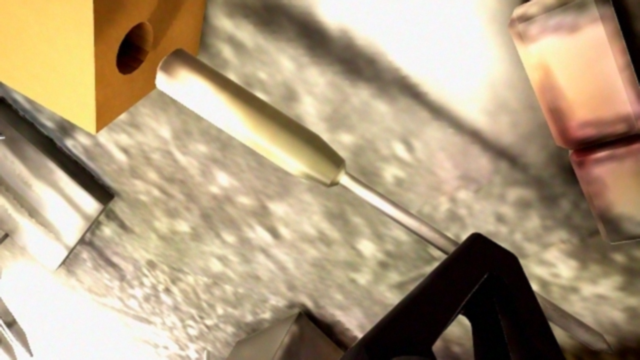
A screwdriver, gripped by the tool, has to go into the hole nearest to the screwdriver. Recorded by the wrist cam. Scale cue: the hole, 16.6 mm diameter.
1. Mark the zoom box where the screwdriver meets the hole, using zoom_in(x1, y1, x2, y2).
zoom_in(10, 0, 300, 290)
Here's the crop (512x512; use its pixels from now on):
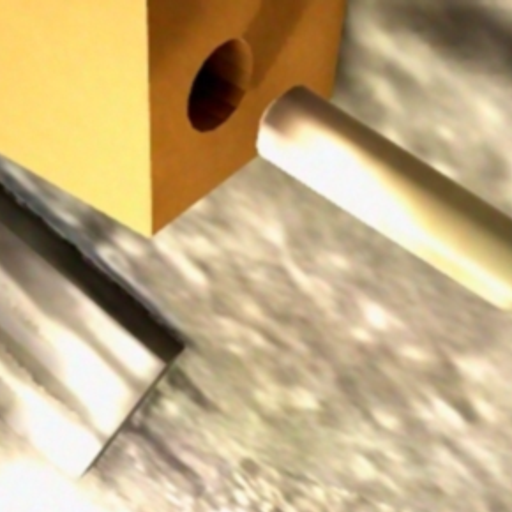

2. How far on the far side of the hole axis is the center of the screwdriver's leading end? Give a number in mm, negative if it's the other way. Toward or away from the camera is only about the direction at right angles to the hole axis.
4.1

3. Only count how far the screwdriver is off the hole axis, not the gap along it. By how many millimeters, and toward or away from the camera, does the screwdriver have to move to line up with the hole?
4.1 mm toward the camera.

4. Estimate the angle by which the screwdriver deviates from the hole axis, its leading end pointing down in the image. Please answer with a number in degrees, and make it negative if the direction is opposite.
-4

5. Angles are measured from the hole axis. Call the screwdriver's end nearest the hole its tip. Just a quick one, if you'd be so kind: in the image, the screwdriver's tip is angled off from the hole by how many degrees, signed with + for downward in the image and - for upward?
-4°

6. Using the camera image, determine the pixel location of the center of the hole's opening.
(221, 86)

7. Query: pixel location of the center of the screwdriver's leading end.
(274, 115)

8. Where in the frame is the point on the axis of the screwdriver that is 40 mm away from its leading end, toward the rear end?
(471, 241)

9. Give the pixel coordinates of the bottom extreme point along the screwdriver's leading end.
(255, 146)

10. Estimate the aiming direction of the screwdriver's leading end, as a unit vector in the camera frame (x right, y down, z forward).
[-0.84, -0.54, 0.07]

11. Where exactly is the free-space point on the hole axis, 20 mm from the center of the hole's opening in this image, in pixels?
(324, 143)

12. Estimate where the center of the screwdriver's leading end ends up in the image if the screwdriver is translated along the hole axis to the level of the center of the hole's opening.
(232, 92)

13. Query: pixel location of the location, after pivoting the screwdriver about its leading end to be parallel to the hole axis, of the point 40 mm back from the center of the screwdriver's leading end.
(479, 228)
